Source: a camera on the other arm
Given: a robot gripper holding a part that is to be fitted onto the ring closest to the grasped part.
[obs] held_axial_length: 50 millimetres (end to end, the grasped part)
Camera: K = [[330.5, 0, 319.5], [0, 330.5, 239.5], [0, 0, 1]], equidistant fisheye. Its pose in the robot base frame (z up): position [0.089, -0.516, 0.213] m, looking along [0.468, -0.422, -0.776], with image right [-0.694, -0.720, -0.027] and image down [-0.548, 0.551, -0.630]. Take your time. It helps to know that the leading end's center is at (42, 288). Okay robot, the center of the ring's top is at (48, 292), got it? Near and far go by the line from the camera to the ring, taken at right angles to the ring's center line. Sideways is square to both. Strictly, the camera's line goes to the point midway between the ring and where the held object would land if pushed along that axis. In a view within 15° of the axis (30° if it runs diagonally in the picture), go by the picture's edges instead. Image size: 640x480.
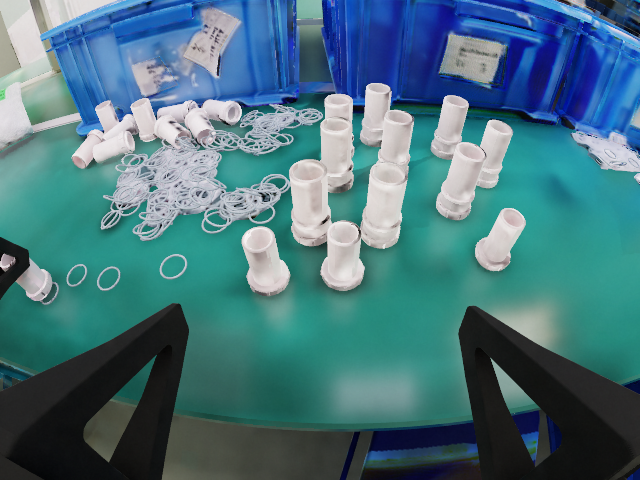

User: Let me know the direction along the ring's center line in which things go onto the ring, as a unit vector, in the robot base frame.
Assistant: [0.00, 0.00, -1.00]
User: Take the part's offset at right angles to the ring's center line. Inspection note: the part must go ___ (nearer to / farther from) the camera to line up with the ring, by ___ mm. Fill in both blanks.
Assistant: Nearer to, 9 mm
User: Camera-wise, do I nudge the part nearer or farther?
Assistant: nearer
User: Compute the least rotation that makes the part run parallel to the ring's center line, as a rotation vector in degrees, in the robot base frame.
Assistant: [1, 0, 0]
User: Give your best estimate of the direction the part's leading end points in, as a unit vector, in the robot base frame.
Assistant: [0.00, -0.01, -1.00]
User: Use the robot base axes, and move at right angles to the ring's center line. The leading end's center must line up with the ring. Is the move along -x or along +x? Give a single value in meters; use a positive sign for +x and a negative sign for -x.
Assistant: -0.008
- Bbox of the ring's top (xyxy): [39, 281, 58, 304]
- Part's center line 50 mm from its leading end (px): (9, 256)
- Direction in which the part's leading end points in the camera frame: [0.04, 0.62, 0.78]
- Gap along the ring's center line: 0.002 m
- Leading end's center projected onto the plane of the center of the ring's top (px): (44, 289)
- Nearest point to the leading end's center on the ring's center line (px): (47, 291)
